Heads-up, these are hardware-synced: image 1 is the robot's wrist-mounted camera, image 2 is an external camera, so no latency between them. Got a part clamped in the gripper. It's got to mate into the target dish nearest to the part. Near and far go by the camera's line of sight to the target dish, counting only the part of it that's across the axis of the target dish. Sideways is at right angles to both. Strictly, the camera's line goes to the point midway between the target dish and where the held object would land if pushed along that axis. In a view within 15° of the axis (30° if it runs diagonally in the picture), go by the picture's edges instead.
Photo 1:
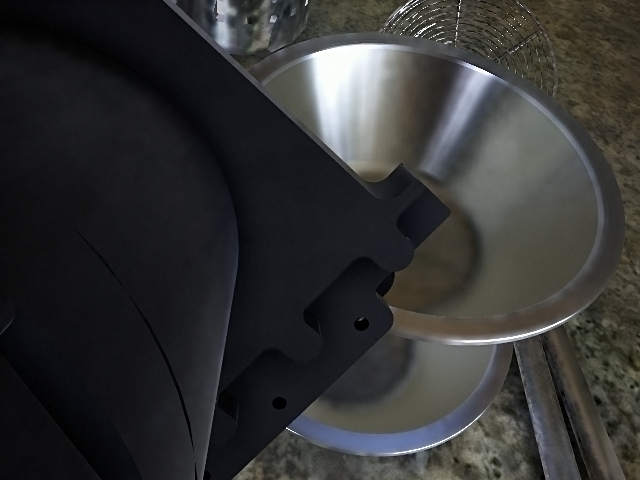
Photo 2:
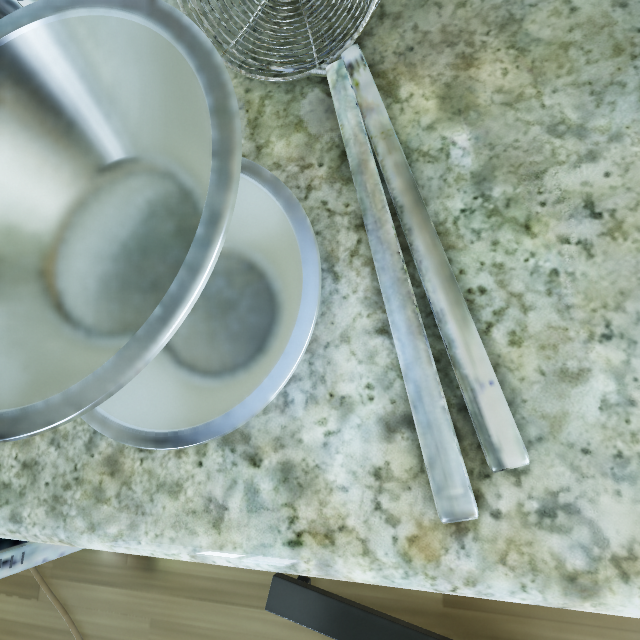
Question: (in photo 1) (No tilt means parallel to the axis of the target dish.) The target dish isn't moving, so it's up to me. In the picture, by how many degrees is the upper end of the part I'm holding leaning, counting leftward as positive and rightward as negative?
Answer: 1.6°

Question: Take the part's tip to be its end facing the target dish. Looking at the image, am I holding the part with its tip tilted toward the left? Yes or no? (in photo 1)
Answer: No

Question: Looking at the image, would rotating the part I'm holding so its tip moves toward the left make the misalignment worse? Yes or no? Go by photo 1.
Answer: No

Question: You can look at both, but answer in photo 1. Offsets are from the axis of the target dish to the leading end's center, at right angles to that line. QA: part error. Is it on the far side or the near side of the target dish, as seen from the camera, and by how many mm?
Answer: Far side, 6.5 mm

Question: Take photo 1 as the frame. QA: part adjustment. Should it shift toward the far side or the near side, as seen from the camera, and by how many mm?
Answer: Near side, 6.5 mm
